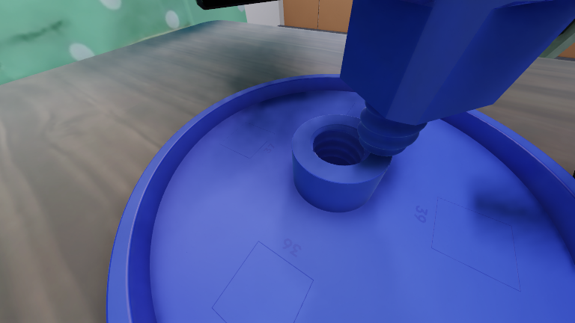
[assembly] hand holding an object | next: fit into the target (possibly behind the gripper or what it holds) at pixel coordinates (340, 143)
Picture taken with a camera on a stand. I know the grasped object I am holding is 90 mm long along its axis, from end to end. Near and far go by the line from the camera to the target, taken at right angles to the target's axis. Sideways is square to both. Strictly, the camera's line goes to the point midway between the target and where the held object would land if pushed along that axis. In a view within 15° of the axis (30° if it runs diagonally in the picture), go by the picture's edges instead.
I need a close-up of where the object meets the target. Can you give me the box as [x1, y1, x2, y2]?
[260, 0, 520, 260]
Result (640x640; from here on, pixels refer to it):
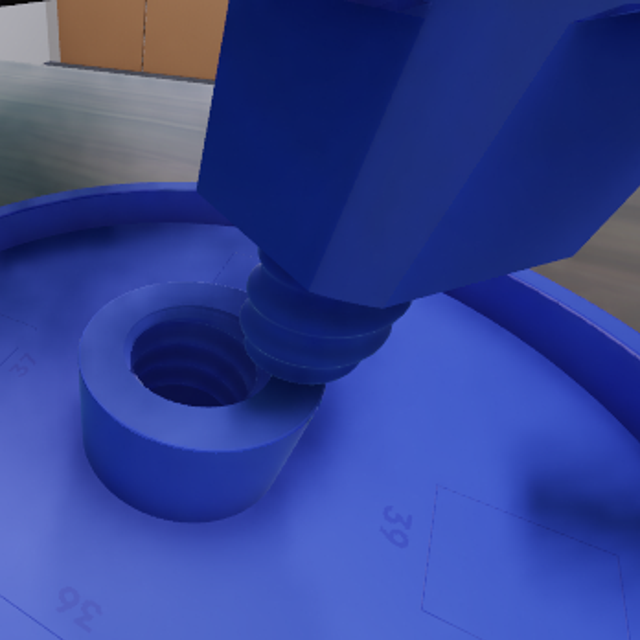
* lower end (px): [295, 352]
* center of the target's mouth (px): [198, 351]
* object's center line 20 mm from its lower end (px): [344, 250]
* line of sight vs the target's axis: 47°
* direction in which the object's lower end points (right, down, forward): [0.05, 0.64, 0.77]
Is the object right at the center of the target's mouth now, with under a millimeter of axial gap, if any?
yes
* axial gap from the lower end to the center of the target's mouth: 0.7 mm
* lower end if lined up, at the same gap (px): [199, 349]
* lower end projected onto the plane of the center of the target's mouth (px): [293, 355]
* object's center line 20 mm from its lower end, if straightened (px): [342, 249]
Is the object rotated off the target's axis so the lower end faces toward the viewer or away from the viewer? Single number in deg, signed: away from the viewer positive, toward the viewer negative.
0
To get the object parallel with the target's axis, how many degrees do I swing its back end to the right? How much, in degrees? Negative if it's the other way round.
-1
